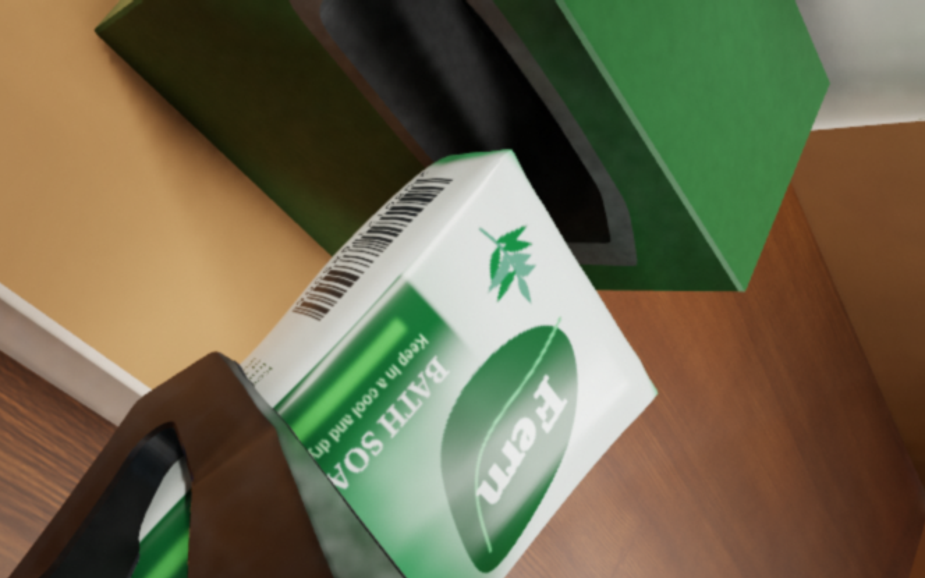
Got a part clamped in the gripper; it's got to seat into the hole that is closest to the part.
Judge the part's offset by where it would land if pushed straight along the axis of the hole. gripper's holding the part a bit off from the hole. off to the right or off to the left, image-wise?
to the right
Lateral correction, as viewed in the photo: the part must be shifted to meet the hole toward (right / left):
Left
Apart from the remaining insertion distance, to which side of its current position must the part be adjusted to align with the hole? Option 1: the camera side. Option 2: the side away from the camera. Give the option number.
1
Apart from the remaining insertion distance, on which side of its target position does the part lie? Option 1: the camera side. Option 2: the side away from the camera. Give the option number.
2
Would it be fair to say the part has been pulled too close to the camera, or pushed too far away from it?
pushed
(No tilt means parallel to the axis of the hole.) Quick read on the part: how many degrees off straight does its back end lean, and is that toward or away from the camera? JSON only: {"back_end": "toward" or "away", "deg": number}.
{"back_end": "away", "deg": 6}
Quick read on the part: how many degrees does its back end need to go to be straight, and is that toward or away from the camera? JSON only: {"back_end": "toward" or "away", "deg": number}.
{"back_end": "toward", "deg": 6}
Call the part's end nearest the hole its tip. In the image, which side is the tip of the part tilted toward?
Right
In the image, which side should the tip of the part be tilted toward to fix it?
Left
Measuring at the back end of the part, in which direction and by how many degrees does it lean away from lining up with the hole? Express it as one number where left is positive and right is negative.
+12°
